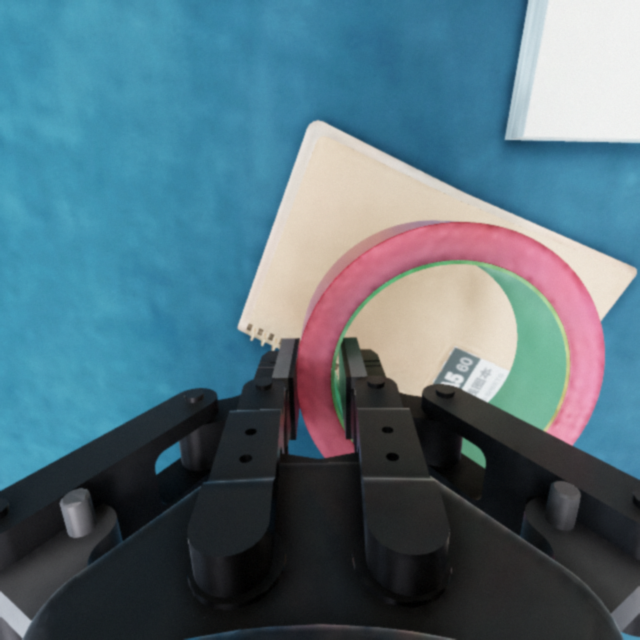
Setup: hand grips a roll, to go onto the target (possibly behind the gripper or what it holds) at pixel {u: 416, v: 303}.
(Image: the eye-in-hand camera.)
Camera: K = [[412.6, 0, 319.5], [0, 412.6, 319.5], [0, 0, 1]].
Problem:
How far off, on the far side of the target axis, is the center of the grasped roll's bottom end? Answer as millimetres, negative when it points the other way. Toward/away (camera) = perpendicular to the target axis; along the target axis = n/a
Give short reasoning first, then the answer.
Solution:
Leading end at (424, 346), target at (416, 303)
Gap along the axis ≈ 99.6 mm
Pushed straight on, it lands at (414, 281)
Its miss has a component of 22.0 px closer to the camera
Scale that way ≈ 1.47 px/mm
Offset = 22.0 / 1.47 = 15.0 mm
So: -15.0
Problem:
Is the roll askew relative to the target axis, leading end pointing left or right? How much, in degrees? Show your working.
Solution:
Leading end at (424, 346)
30 mm back along its center line: (444, 373)
If it were straight, that would be at (429, 382)
The difference has a component of 16.2 px right
At about 2.92 px/mm, that's 16.2 / 2.92 = 5.5 mm
Its rear end leans asin(5.5 / 30) = 11° that way, so its leading end points left
So: left, 11°
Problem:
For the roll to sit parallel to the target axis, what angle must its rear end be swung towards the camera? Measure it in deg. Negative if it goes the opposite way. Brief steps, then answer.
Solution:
Leading end at (424, 346)
30 mm back along its center line: (444, 373)
If it were straight, that would be at (429, 382)
The difference has a component of 6.4 px closer to the camera
At about 2.5 px/mm, that's 6.4 / 2.5 = 2.6 mm
Its rear end leans asin(2.6 / 30) = 5° that way, so its leading end points farther from the camera
So: -5
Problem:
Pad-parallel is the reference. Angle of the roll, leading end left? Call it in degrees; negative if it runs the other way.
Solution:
0
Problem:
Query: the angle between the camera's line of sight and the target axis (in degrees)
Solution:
19°
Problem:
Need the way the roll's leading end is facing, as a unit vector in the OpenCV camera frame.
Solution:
[0.00, -0.25, 0.97]
